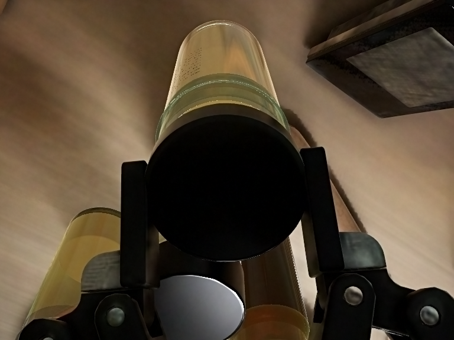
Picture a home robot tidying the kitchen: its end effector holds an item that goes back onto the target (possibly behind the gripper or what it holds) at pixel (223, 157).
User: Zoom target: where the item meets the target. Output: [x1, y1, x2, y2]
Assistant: [90, 20, 350, 280]
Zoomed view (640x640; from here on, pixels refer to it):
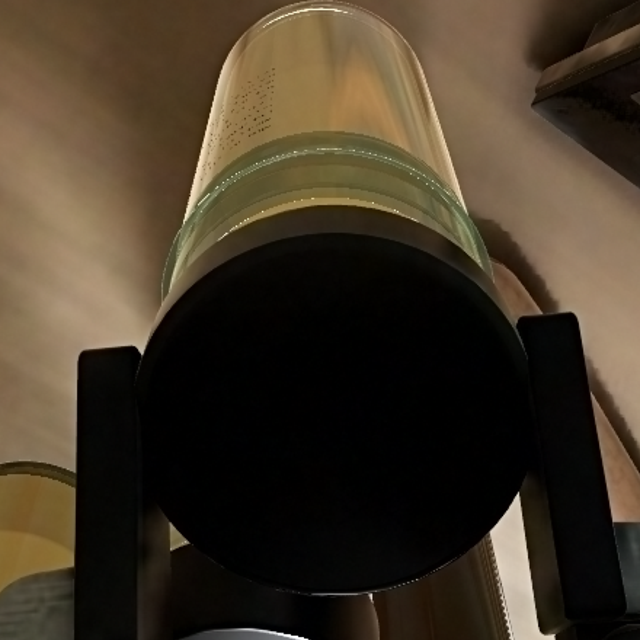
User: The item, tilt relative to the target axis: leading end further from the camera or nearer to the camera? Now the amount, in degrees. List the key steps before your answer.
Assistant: If it were straight, the item would be seen about 33° from end-on
It's seen about 25° from end-on
Its tail end leans 33 - 25 = 8° nearer to the camera, so its leading end points further from the camera
=> 8° further
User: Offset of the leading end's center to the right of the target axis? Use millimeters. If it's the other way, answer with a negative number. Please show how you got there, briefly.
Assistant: Leading end at [334, 389], target at [329, 339]
Gap along the axis ≈ 7.8 mm
Pushed straight on, it lands at [333, 359]
Its miss has a component of 2.8 px to the right
Scale that way ≈ 7.15 px/mm
Offset = 2.8 / 7.15 = 0.4 mm
=> 0.4
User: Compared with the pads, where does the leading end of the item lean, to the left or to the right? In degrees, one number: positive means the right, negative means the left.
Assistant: 1
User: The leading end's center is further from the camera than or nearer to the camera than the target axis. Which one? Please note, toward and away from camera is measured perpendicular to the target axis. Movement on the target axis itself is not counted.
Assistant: further
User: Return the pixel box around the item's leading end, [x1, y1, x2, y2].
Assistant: [144, 205, 523, 549]
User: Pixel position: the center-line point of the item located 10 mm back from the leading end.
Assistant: [334, 423]
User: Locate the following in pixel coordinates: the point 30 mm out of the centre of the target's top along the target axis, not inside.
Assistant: [334, 472]
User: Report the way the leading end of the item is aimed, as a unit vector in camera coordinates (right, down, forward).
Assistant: [-0.01, -0.40, 0.92]
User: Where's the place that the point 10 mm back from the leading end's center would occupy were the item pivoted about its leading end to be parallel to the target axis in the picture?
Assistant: [336, 433]
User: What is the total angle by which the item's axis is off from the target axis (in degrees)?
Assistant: 9
